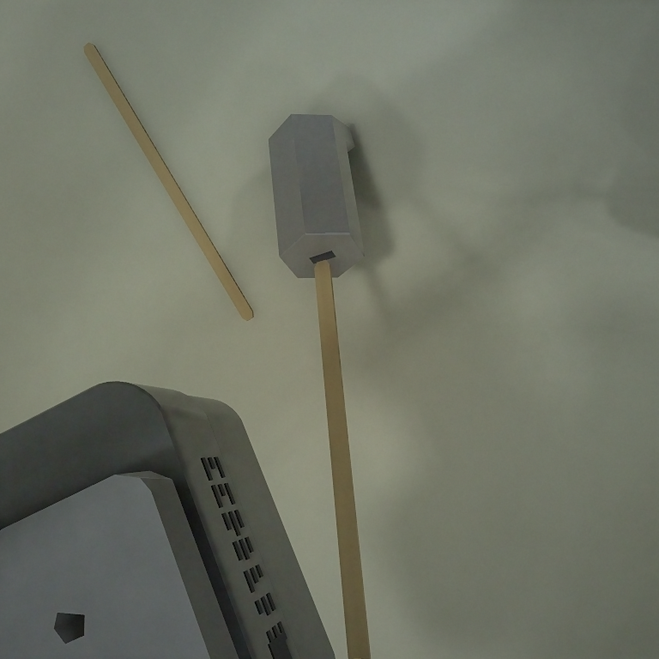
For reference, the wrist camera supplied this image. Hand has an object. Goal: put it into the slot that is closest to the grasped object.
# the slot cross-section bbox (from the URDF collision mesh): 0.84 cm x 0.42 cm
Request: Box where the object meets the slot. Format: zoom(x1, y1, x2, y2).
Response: zoom(240, 230, 370, 360)
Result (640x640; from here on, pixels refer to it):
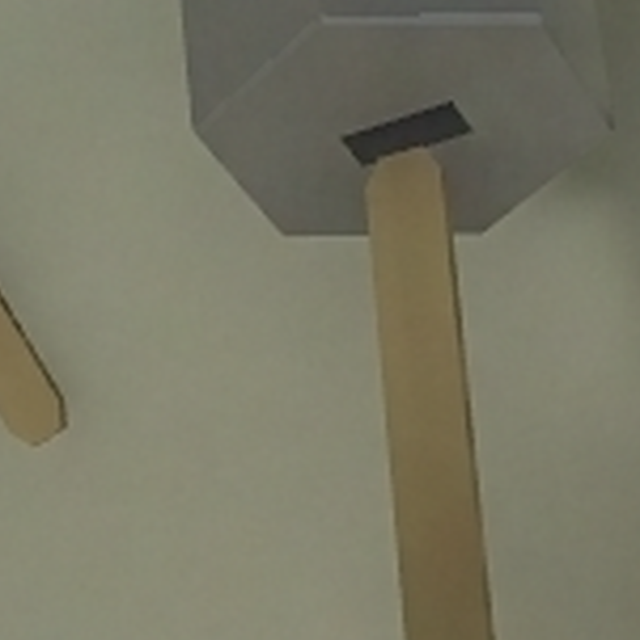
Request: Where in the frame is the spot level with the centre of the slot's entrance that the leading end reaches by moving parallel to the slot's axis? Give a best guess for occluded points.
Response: (401, 138)
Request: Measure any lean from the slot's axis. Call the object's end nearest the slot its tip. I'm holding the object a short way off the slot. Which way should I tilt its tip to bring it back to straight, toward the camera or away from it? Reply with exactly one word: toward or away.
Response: toward
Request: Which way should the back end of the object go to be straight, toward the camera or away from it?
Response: Away from the camera, by 2°.
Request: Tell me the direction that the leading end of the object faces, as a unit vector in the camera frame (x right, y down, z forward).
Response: [-0.08, -0.85, 0.52]
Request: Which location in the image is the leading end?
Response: (403, 157)
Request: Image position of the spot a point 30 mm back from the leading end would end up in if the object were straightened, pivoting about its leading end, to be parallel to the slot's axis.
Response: (453, 539)
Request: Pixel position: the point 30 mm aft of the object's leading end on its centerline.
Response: (439, 531)
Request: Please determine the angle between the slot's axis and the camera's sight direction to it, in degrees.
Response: 55°
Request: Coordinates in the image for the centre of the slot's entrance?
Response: (406, 134)
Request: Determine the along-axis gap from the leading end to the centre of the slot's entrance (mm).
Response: 1.6 mm
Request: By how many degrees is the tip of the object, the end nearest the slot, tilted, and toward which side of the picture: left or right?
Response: 2° to the right
